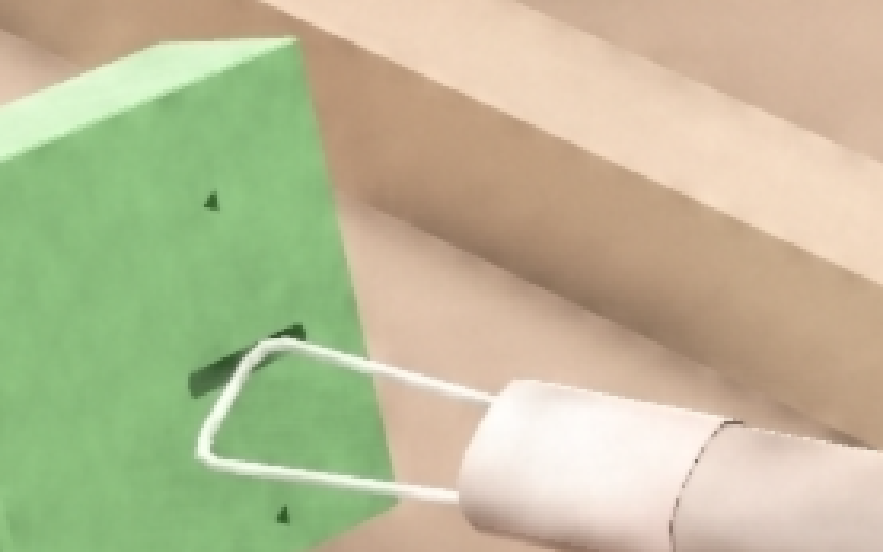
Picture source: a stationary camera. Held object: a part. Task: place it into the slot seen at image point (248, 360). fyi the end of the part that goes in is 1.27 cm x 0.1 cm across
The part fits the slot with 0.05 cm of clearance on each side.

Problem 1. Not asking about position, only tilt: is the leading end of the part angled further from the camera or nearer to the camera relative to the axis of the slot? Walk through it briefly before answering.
Leading end at (221, 397)
50 mm back along its center line: (738, 505)
If it were straight, that would be at (711, 406)
The difference has a component of 35.7 px further from the camera
At about 8.83 px/mm, that's 35.7 / 8.83 = 4.0 mm
Its rear end leans asin(4.0 / 50) = 5° that way, so its leading end points nearer to the camera
So: nearer
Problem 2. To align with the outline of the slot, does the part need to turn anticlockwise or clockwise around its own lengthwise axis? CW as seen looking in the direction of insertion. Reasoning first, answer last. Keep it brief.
Across its leading end, its midline runs from (187, 455) to (255, 340)
Matched to the slot, that would run from (174, 420) to (267, 374)
So it's rolled about 36° anticlockwise
So: clockwise
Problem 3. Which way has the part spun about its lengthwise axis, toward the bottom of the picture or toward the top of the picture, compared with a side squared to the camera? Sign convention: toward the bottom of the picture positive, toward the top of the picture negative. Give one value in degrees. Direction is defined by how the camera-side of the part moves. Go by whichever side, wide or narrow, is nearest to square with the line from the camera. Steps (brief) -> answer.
Across its leading end, its midline runs from (187, 455) to (255, 340)
Square to the camera, that would run from (206, 467) to (236, 327)
So it's rolled about 28° toward the top of the picture
So: -28
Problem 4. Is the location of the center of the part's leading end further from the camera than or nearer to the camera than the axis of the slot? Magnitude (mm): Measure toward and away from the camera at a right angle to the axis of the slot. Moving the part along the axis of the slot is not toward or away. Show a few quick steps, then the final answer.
Leading end at (221, 397), slot at (248, 360)
Gap along the axis ≈ 1.3 mm
Pushed straight in, it lands at (209, 397)
Its miss has a component of 37.7 px nearer to the camera
Scale that way ≈ 8.98 px/mm
Offset = 37.7 / 8.98 = 4.2 mm
So: 4.2 mm nearer
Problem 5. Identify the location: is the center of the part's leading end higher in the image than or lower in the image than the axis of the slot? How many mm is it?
2.9 mm lower
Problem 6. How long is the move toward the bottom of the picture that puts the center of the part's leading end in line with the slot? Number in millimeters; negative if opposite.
-2.9
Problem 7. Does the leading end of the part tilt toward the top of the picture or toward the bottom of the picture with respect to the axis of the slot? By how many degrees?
8 degrees up
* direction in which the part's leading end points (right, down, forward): [-0.79, -0.12, 0.61]
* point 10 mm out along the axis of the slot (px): (339, 361)
